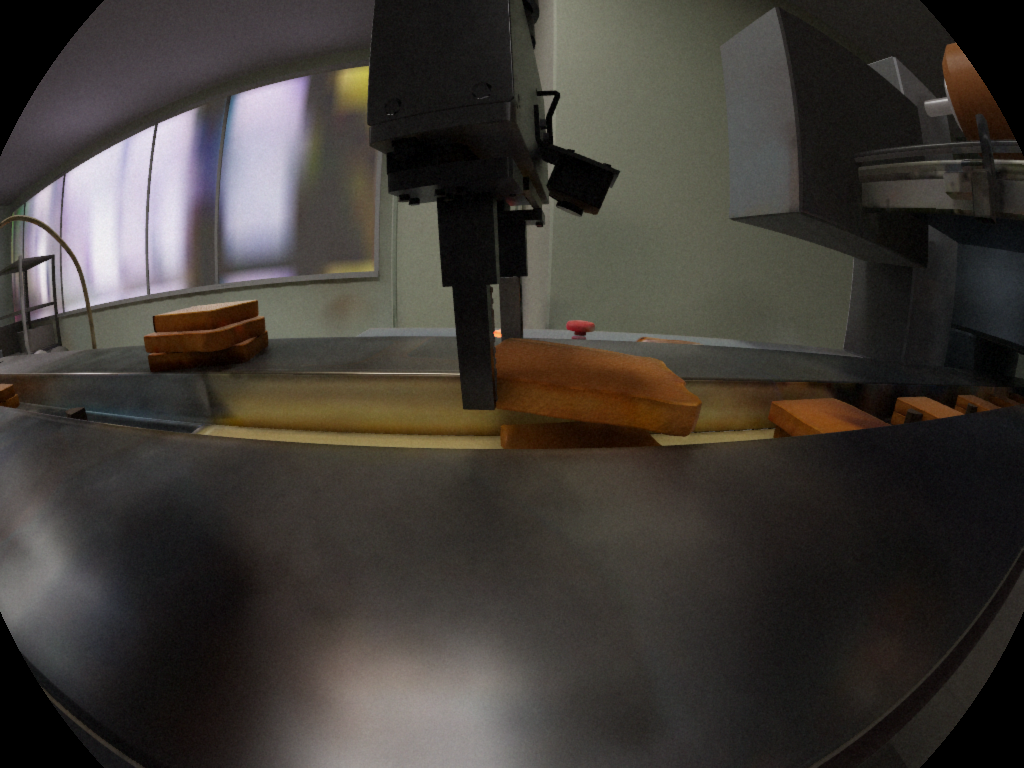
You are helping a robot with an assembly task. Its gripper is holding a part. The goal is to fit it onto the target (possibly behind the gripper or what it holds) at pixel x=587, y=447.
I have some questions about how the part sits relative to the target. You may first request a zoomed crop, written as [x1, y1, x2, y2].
[450, 300, 790, 640]
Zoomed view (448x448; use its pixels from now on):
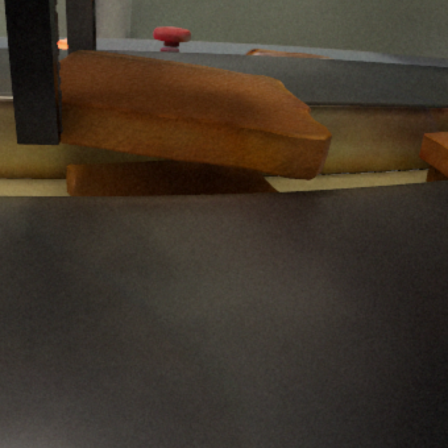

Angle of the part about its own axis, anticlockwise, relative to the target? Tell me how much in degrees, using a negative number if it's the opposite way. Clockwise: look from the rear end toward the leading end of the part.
-18

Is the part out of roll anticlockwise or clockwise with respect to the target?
clockwise

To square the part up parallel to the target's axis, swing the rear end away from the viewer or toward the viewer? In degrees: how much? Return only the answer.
0°

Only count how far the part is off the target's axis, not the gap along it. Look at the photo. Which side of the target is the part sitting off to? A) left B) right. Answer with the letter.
A

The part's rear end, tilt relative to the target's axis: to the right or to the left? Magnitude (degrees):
right, 4°

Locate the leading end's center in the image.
[175, 121]

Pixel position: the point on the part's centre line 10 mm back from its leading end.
[180, 93]

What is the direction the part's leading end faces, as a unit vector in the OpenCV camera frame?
[-0.09, 0.94, 0.32]

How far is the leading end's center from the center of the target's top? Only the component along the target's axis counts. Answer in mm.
28.3 mm

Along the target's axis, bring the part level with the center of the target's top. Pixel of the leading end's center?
[168, 193]

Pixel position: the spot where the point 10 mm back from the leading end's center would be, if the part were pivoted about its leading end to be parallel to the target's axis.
[178, 93]

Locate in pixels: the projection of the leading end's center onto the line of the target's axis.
[189, 121]

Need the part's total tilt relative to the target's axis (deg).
4°
